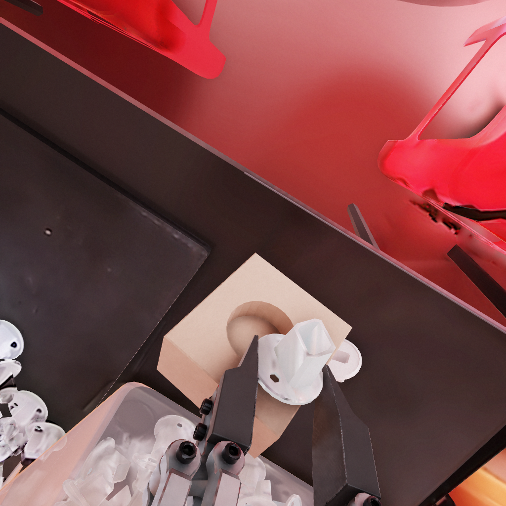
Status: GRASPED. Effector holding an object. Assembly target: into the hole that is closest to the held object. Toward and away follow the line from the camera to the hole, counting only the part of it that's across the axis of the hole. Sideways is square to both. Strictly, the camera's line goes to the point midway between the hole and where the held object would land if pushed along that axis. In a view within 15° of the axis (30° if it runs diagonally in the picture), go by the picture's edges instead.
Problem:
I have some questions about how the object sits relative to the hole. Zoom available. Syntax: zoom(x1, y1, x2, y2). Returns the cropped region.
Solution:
zoom(160, 226, 440, 506)
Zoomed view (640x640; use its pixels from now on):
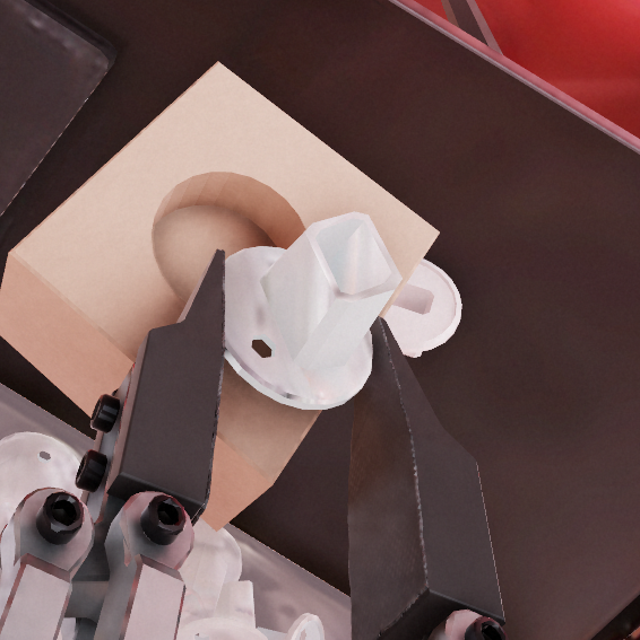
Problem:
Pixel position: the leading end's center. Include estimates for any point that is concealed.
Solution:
x=288, y=326
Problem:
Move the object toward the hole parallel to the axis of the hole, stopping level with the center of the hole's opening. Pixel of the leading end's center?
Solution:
x=275, y=342
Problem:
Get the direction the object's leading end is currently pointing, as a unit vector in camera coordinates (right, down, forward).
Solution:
[-0.40, 0.72, 0.57]
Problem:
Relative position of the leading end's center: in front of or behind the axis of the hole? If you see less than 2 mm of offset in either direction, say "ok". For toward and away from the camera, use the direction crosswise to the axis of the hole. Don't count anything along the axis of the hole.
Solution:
in front
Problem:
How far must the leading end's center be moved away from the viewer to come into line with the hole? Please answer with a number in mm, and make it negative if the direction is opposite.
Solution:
12
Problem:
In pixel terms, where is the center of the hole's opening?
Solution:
x=233, y=243
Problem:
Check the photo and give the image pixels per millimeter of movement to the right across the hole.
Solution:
4.9
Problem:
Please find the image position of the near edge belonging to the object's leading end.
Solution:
x=250, y=387
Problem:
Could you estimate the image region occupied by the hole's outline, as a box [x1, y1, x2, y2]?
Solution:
[151, 171, 312, 323]
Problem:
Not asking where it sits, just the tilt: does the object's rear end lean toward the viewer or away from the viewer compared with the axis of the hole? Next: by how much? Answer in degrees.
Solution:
away, 14.5°
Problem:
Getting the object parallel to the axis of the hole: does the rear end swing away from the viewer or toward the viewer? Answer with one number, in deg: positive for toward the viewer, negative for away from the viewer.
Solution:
14.5
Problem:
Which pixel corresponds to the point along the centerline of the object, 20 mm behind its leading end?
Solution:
x=338, y=263
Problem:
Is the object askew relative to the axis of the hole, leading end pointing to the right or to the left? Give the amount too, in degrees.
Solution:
left, 0.5°
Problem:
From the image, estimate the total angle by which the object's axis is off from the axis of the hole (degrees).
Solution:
14.5°
